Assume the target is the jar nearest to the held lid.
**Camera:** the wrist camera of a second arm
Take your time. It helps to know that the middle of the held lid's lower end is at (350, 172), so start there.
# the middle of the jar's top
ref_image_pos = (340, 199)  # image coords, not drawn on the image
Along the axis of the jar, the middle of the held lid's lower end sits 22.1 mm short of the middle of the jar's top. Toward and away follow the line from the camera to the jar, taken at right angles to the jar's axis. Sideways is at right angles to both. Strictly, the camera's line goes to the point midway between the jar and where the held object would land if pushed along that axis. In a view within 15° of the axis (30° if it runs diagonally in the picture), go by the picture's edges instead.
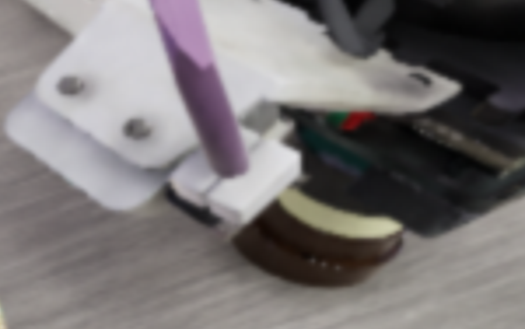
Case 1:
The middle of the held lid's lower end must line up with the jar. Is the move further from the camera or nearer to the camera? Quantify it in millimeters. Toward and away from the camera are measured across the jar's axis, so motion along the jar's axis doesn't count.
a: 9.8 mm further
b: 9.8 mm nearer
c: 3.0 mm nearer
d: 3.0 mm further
a
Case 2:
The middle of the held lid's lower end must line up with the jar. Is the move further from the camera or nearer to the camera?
further
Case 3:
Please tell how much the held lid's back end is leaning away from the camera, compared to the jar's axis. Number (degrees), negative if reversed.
4
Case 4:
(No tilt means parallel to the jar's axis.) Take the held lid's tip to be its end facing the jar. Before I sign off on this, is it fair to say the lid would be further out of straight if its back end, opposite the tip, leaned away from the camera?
Yes
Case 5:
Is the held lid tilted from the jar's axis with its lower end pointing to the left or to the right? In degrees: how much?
left, 3°
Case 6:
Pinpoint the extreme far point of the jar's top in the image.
(366, 170)
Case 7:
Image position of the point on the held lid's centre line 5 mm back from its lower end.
(359, 163)
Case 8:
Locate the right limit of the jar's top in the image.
(411, 227)
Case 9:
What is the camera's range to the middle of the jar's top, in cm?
46.9 cm
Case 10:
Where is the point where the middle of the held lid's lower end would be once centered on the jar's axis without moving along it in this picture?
(374, 161)
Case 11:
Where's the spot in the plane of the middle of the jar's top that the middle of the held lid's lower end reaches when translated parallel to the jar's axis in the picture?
(316, 209)
